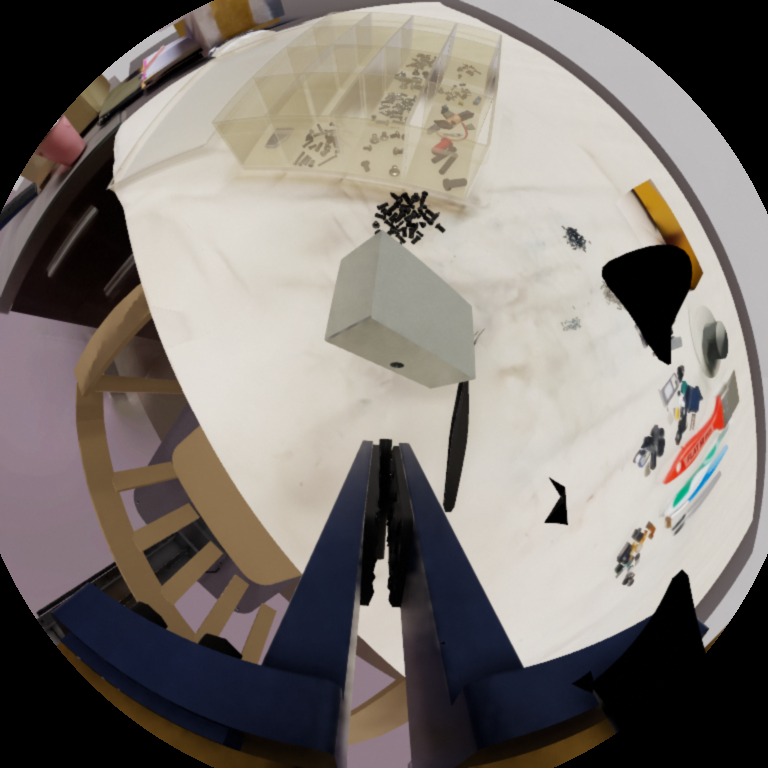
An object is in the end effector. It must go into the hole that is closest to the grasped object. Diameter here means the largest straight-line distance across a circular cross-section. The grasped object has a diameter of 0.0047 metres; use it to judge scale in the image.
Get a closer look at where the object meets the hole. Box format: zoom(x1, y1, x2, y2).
zoom(270, 330, 490, 550)
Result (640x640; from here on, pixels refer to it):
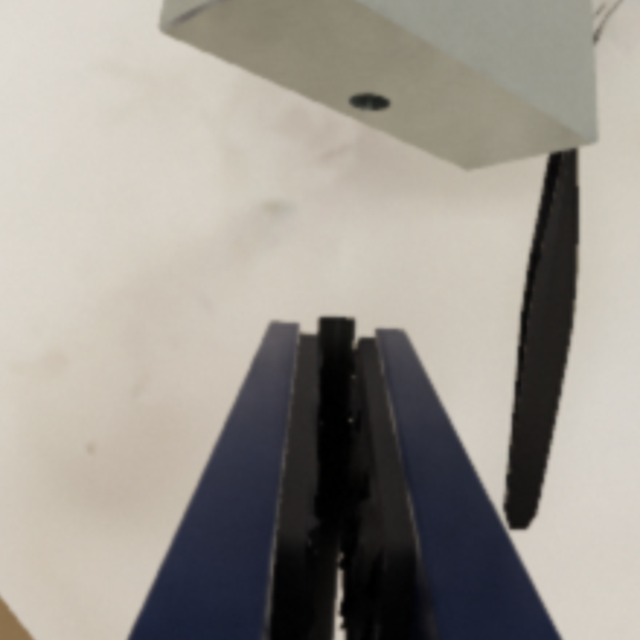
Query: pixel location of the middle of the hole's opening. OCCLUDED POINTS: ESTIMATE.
[369, 102]
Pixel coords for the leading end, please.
[337, 317]
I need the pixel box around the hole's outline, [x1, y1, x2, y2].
[348, 93, 390, 110]
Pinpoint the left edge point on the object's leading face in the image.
[318, 316]
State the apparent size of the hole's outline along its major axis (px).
42 px
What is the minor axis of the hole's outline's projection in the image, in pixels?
16 px
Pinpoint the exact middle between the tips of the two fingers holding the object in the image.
[329, 429]
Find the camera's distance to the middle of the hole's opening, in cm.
11.5 cm
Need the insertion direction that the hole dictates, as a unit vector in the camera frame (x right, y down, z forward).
[0.08, -0.94, 0.32]
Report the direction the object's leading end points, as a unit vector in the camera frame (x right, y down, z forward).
[0.07, -0.97, 0.25]
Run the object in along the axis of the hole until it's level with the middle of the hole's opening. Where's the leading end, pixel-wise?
[354, 100]
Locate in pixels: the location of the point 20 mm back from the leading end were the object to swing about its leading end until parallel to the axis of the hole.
[323, 476]
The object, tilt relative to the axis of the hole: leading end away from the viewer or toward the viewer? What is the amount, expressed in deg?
toward, 4.4°
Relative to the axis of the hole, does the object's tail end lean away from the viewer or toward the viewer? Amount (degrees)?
away, 4.4°
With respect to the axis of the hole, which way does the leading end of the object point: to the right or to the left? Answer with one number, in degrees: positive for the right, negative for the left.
-0.9
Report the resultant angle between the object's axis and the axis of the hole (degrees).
4.5°
